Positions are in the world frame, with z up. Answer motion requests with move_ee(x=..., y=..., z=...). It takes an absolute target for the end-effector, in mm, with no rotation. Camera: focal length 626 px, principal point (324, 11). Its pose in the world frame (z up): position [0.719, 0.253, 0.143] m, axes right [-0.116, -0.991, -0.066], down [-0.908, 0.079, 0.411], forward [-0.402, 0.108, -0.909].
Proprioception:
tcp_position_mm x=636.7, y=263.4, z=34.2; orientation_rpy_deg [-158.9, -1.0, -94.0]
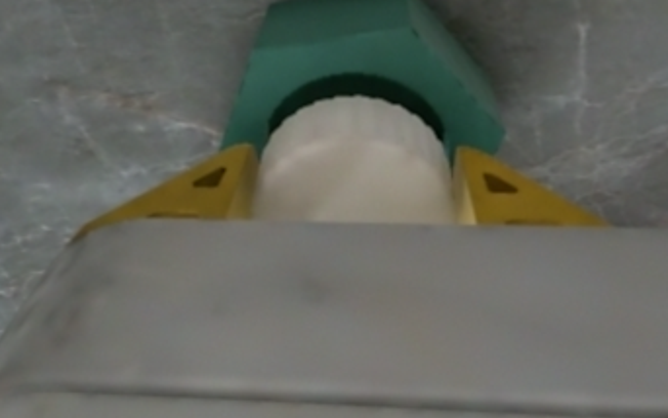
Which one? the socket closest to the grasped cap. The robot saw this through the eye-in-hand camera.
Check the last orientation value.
[-158.9, -1.0, -94.0]
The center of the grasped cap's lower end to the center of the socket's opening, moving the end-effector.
move_ee(x=638.6, y=263.2, z=27.4)
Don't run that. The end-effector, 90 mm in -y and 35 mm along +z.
move_ee(x=636.7, y=173.4, z=69.2)
